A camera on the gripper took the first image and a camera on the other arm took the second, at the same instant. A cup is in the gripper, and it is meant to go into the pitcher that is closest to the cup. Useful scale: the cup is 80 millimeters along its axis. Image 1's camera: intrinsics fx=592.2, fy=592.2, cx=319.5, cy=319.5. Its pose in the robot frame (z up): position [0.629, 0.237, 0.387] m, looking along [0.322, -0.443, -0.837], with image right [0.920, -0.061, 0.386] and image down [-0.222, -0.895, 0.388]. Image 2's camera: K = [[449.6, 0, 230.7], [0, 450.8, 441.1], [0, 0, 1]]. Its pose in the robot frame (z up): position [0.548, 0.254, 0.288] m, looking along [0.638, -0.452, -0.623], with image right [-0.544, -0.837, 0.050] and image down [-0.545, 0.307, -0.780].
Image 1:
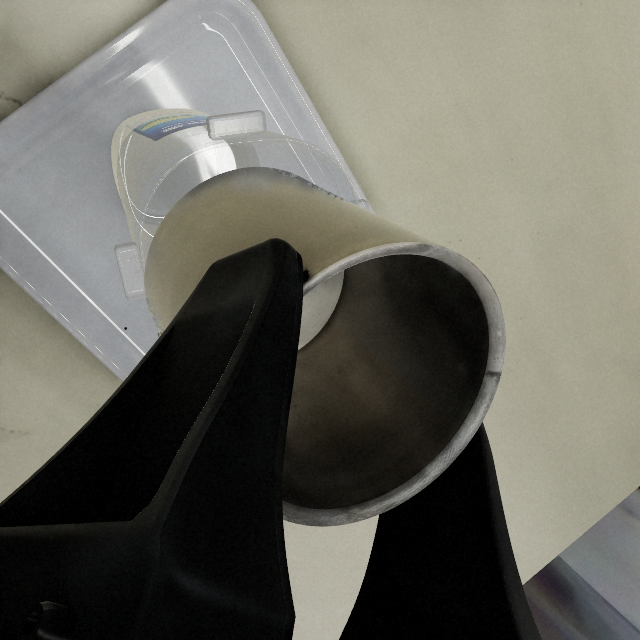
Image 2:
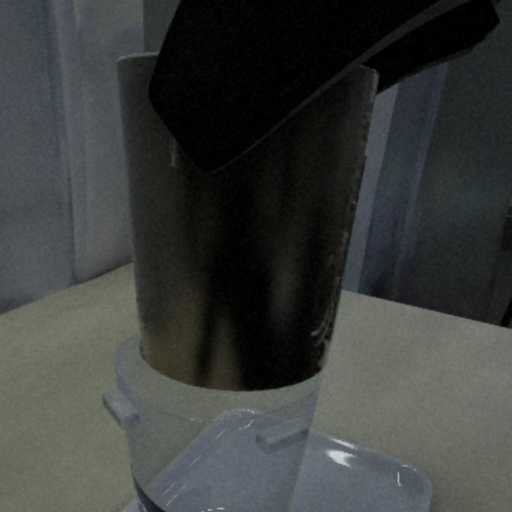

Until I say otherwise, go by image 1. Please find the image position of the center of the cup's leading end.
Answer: (252, 274)
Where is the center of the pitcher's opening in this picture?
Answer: (261, 254)
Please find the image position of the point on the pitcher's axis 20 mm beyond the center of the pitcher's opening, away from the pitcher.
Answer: (280, 273)
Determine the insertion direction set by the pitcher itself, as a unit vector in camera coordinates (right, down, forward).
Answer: [-0.39, -0.39, 0.84]
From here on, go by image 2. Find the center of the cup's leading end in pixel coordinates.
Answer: (234, 347)
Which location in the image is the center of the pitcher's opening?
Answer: (217, 358)
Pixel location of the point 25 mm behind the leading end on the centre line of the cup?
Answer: (237, 278)
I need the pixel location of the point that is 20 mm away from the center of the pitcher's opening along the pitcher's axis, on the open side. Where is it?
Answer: (219, 308)
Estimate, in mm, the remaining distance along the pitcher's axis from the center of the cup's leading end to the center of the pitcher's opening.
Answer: 6 mm
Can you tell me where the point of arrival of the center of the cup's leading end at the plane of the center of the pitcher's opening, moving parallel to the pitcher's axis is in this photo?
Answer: (233, 362)
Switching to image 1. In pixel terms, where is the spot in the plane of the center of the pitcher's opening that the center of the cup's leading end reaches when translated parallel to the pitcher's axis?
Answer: (246, 268)
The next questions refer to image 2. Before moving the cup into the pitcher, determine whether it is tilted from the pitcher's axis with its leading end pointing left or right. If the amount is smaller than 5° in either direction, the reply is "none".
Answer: none
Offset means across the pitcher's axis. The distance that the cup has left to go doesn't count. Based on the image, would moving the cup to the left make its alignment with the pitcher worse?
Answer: No
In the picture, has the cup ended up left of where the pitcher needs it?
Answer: No
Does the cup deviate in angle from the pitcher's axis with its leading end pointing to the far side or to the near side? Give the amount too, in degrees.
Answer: 4° to the near side
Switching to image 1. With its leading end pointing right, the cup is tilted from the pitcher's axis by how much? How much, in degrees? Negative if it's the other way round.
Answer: -4
